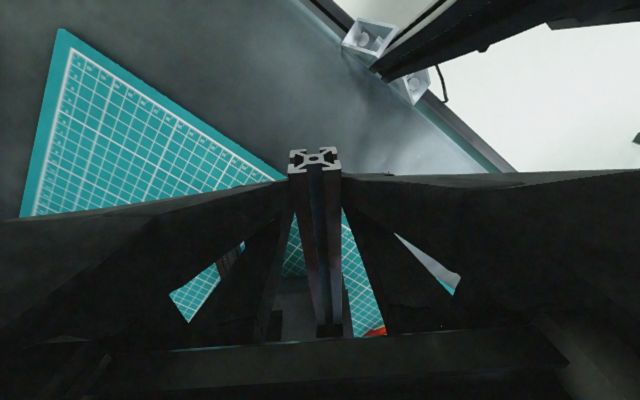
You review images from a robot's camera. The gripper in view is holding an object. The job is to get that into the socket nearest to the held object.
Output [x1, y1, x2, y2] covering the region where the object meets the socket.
[280, 250, 400, 370]
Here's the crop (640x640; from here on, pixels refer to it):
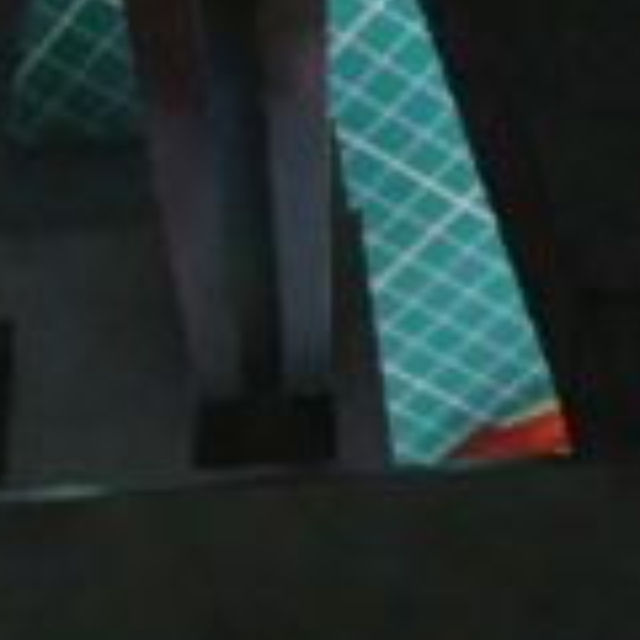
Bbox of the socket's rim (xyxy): [186, 296, 340, 471]
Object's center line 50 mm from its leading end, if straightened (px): (243, 225)
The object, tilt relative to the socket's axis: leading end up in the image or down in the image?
Down
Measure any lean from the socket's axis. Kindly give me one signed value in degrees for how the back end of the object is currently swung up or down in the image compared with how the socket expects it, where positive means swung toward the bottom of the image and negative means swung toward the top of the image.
-10°
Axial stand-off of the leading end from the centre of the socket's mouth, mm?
Unclear from nearly end-on: roughly 0 to 17 mm. A look from the side would settle it.
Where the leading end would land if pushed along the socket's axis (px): (259, 333)
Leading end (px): (258, 326)
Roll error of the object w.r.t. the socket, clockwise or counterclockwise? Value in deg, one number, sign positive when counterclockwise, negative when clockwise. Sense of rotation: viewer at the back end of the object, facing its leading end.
1
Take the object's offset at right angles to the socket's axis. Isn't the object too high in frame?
Yes
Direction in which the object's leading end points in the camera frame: [0.07, 0.78, 0.62]
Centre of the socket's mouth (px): (260, 380)
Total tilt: 10 deg
